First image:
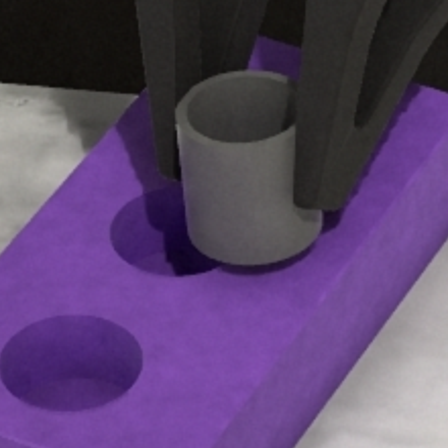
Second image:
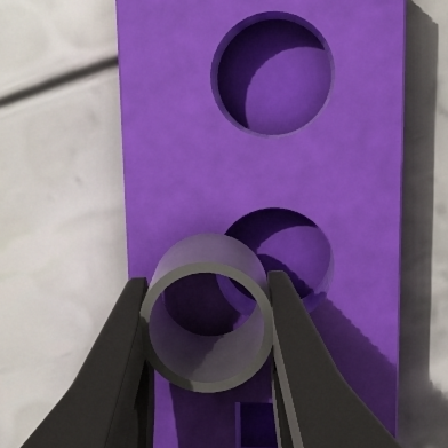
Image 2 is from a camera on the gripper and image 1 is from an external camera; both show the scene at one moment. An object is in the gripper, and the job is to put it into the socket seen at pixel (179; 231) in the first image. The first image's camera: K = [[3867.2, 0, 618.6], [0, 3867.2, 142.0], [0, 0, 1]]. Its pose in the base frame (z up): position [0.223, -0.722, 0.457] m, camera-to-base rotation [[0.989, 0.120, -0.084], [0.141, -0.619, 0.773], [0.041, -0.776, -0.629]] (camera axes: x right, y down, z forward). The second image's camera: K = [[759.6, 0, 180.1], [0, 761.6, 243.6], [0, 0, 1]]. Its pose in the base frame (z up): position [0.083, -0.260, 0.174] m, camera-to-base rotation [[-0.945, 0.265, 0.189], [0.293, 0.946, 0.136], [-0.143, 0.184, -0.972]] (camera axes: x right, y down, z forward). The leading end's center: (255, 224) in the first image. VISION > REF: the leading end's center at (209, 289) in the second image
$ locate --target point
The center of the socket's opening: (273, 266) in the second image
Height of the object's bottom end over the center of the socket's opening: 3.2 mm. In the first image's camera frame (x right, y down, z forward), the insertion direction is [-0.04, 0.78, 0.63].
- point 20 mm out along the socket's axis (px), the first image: (175, 140)
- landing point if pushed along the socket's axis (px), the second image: (211, 285)
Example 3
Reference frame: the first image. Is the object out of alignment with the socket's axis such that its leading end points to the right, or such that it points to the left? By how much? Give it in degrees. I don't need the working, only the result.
3° right
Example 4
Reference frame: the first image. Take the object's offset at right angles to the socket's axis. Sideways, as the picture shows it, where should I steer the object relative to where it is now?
Further left
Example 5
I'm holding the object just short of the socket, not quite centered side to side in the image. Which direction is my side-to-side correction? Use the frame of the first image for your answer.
Leftward.
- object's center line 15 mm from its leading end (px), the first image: (248, 152)
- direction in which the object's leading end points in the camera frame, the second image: [0.06, -0.21, 0.98]
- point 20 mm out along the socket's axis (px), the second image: (271, 291)
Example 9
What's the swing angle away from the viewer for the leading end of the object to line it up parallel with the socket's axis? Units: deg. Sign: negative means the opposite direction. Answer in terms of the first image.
+4
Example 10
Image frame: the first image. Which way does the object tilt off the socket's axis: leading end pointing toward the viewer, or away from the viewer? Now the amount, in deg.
4° toward
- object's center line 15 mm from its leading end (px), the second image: (207, 312)
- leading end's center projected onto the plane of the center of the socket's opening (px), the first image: (255, 238)
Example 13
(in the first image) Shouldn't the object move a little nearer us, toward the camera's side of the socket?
No
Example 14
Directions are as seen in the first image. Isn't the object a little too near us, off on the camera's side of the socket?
Yes
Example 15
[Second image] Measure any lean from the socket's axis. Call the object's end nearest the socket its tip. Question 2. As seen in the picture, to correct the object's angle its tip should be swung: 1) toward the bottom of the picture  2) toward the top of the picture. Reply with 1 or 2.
1
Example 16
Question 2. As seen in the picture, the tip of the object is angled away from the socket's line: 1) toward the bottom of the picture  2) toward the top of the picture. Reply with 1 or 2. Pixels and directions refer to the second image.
2
